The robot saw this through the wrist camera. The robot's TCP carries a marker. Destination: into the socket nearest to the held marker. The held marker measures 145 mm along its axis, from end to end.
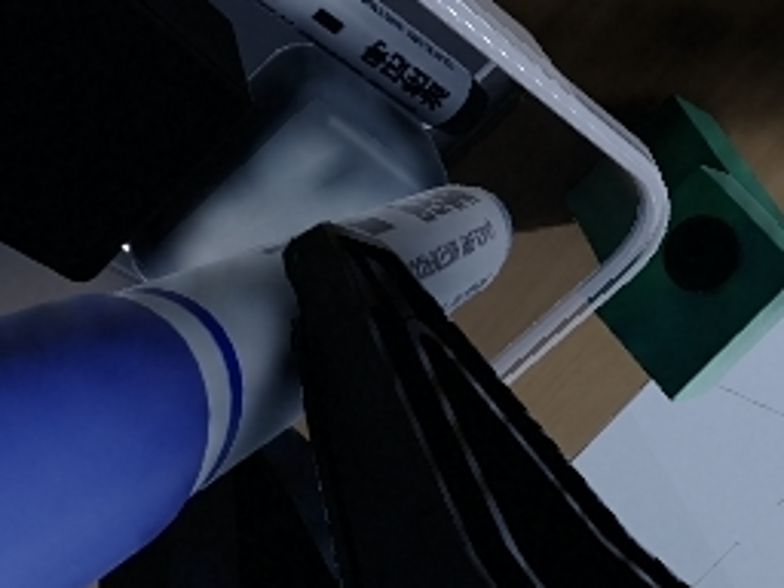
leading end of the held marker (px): (464, 235)
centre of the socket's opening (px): (700, 253)

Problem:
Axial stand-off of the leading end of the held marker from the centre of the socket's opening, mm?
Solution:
Hard to tell at this size: roughly 94 to 126 mm. A closer look would help.
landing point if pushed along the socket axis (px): (686, 259)

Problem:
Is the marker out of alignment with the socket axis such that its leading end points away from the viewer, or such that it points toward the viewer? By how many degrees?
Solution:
11 degrees away

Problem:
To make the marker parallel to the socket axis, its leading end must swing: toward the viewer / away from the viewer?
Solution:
toward

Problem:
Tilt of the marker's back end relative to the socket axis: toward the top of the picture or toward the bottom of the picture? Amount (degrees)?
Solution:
9 degrees down

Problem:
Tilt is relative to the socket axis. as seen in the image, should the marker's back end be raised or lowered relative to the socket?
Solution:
it should be raised.
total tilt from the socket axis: 14 degrees
